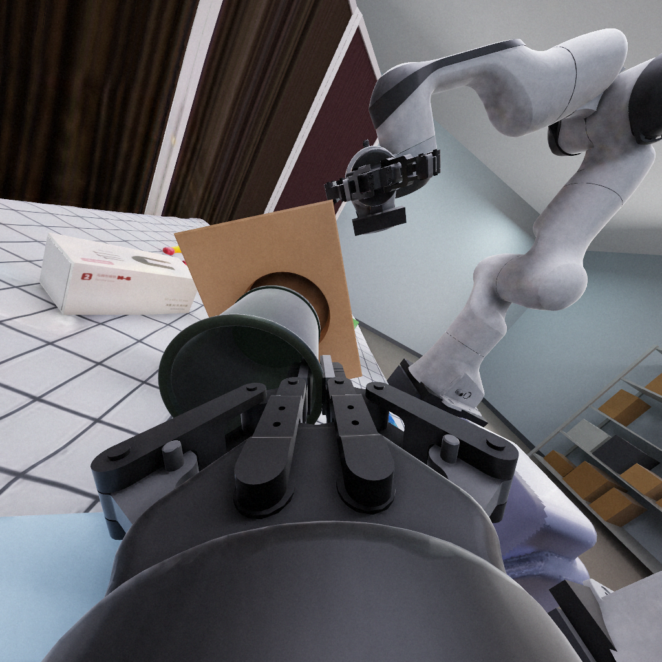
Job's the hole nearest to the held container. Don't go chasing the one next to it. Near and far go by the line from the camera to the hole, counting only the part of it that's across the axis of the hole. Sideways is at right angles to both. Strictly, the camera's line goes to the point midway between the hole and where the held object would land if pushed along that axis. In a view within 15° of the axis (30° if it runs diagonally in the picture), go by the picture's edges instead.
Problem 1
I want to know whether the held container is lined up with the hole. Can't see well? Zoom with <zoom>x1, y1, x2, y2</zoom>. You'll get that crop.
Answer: <zoom>180, 210, 360, 390</zoom>
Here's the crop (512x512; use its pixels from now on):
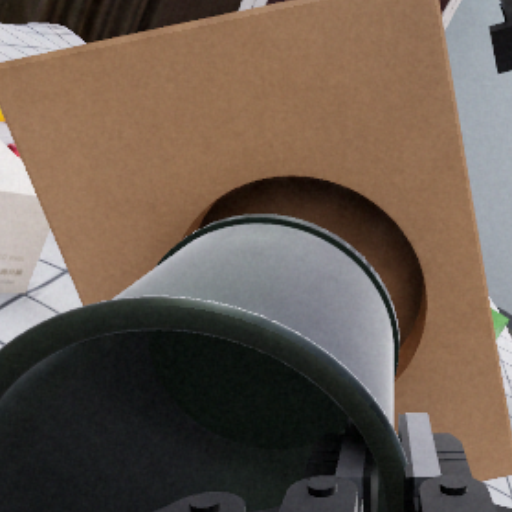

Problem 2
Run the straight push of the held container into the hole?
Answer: No. Shift the held container 4.6 mm right and 11.3 mm to the near side. Then push it straight in.
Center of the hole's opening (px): [300, 305]
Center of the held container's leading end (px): [272, 341]
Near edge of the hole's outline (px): [344, 186]
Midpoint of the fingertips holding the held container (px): [389, 464]
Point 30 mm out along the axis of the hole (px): [288, 339]
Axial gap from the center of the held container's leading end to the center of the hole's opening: 9.7 mm
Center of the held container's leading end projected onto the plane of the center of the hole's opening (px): [276, 330]
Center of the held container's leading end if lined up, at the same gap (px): [296, 315]
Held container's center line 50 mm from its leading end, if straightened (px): [242, 414]
